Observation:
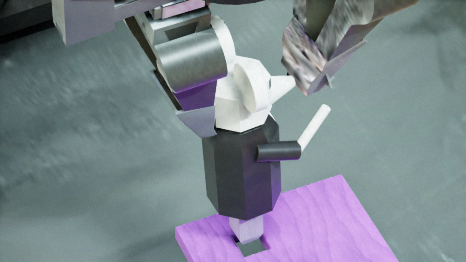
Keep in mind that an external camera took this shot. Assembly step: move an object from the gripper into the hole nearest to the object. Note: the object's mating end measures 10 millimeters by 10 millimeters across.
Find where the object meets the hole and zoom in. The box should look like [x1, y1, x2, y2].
[190, 142, 310, 262]
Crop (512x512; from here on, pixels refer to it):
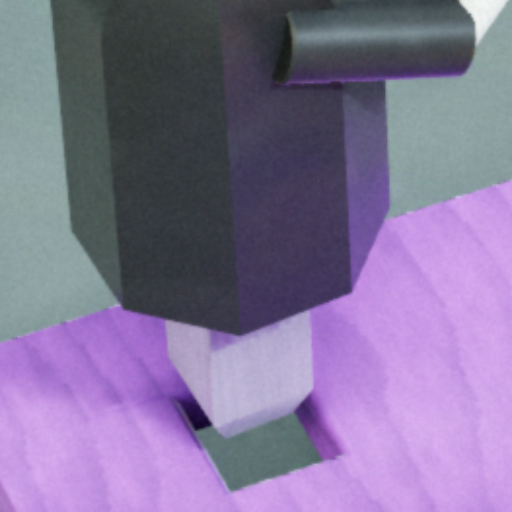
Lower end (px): [242, 401]
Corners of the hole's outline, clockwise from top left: [176, 396], [293, 358], [347, 451], [229, 489]
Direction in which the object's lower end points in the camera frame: [0.05, 0.71, 0.70]
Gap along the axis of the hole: 1.7 mm
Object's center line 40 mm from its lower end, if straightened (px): [262, 107]
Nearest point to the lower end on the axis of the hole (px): [262, 411]
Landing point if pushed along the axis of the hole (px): [241, 412]

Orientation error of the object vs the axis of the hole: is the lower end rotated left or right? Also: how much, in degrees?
Right, 5°

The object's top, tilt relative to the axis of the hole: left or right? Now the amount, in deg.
Left, 5°

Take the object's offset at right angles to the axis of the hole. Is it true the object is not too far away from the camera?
No

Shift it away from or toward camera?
Toward

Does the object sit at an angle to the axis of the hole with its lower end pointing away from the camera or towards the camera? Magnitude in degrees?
Towards, 2°

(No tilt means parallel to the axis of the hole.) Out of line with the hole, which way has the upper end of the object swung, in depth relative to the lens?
Away from the lens

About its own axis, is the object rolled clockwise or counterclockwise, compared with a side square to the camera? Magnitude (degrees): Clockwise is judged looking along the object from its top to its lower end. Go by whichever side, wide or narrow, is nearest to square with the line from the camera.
Counterclockwise, 23°

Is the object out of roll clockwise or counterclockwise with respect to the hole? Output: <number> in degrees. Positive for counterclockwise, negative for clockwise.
2
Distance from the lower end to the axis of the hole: 2.1 mm
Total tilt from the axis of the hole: 5°
